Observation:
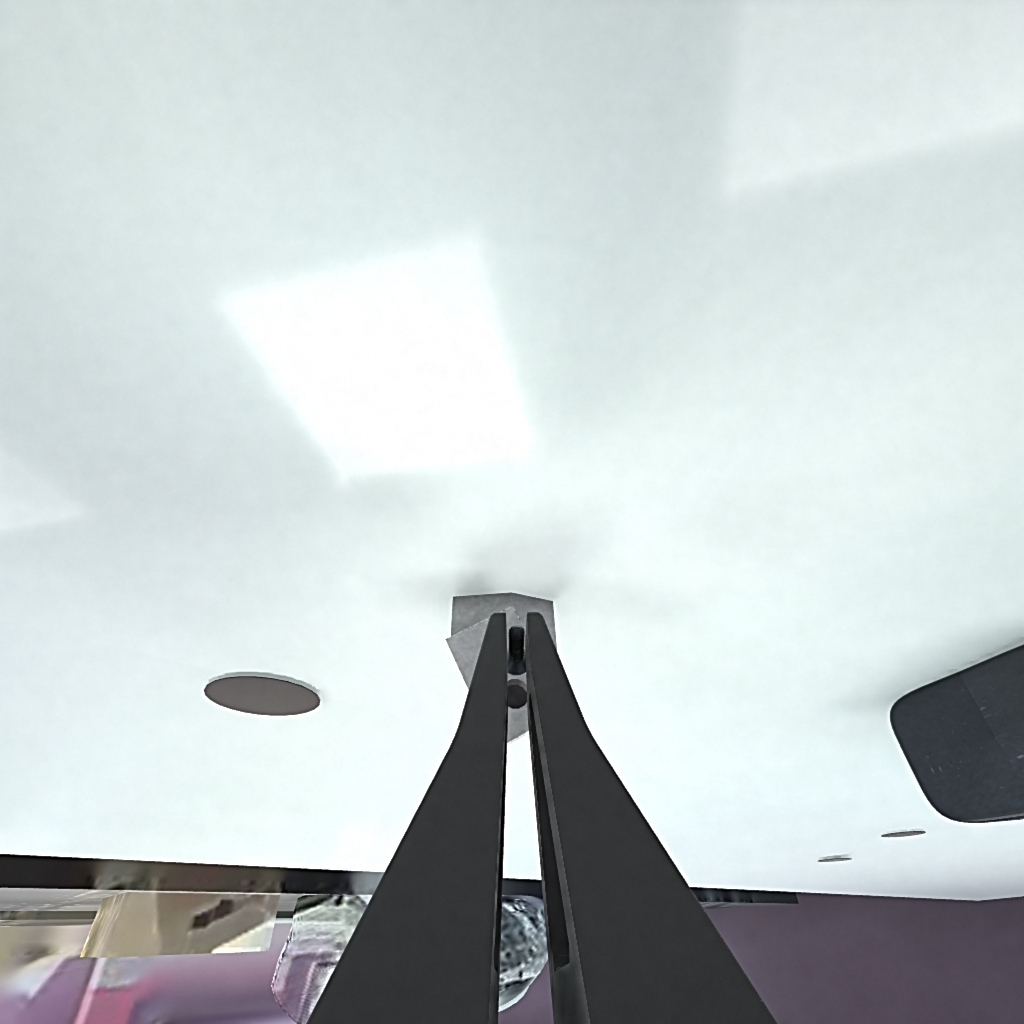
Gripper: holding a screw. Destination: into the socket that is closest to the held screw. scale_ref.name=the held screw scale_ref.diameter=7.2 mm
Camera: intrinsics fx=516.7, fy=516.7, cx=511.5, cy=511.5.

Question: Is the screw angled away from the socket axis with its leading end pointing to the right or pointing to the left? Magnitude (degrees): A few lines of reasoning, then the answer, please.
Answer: Leading end at [515, 661]
10 mm back along its center line: [516, 644]
If it were straight, that would be at [516, 652]
The difference has a component of 0.3 px to the left
At about 4.37 px/mm, that's 0.3 / 4.37 = 0.1 mm
Its back end leans asin(0.1 / 10) = 1° that way, so its leading end points to the right
So: 1° right
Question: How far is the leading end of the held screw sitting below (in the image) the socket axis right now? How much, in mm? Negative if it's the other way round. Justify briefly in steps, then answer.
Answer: Leading end at [515, 661], socket at [515, 693]
Gap along the axis ≈ 34.3 mm
Pushed straight in, it lands at [513, 683]
Its miss has a component of 10.4 px toward the top of the picture
Scale that way ≈ 3.46 px/mm
Offset = 10.4 / 3.46 = 3.0 mm
So: -3.0
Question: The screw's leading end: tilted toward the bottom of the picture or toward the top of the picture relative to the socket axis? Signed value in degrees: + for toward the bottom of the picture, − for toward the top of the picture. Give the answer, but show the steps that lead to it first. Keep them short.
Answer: Leading end at [515, 661]
10 mm back along its center line: [516, 644]
If it were straight, that would be at [516, 652]
The difference has a component of 8.4 px toward the top of the picture
At about 4.42 px/mm, that's 8.4 / 4.42 = 1.9 mm
Its back end leans asin(1.9 / 10) = 11° that way, so its leading end points toward the bottom of the picture
So: 11
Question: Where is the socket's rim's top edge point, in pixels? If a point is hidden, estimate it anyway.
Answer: [515, 678]
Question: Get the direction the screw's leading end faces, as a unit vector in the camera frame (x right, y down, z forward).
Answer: [0.00, 0.61, 0.79]
